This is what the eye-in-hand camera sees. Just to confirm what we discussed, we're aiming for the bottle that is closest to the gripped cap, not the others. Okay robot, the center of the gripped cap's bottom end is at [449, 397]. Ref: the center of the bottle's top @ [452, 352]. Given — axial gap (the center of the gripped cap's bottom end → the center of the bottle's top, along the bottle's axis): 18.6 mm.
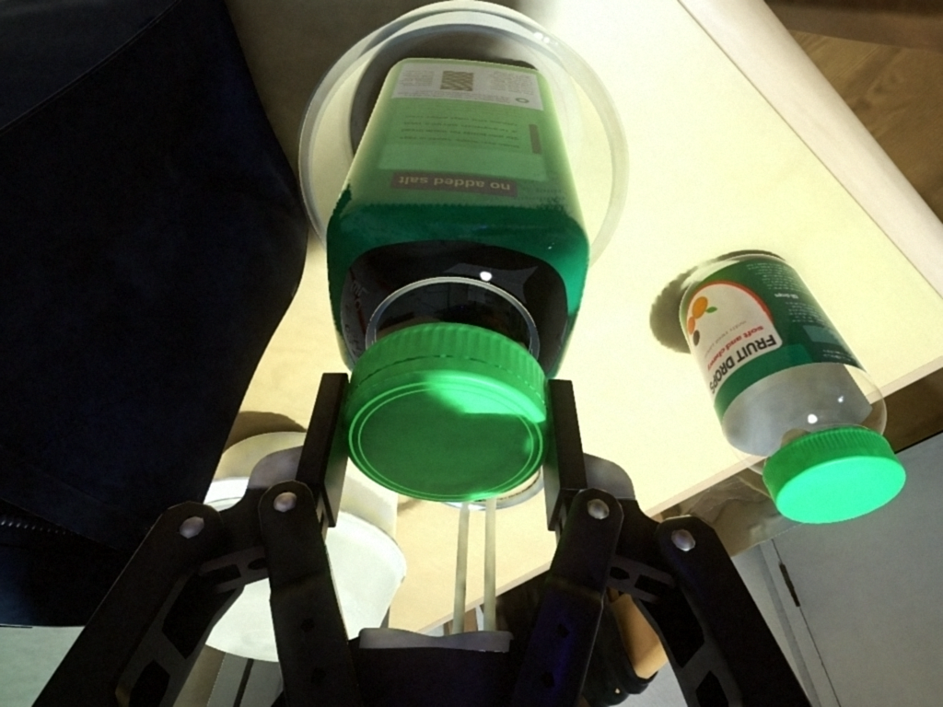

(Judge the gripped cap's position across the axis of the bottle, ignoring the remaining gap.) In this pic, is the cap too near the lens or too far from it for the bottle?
Too far
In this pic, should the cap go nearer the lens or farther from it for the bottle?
Nearer
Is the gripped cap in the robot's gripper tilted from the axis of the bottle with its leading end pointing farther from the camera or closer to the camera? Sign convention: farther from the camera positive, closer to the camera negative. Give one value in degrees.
0
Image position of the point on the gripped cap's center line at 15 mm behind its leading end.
[446, 437]
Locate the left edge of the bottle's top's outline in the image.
[364, 346]
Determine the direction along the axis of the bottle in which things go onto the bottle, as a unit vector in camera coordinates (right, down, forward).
[0.02, -0.69, 0.73]
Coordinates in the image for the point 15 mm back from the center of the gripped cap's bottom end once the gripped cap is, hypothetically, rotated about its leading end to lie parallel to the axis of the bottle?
[446, 437]
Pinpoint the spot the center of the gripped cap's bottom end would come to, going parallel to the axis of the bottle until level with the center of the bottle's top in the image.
[451, 354]
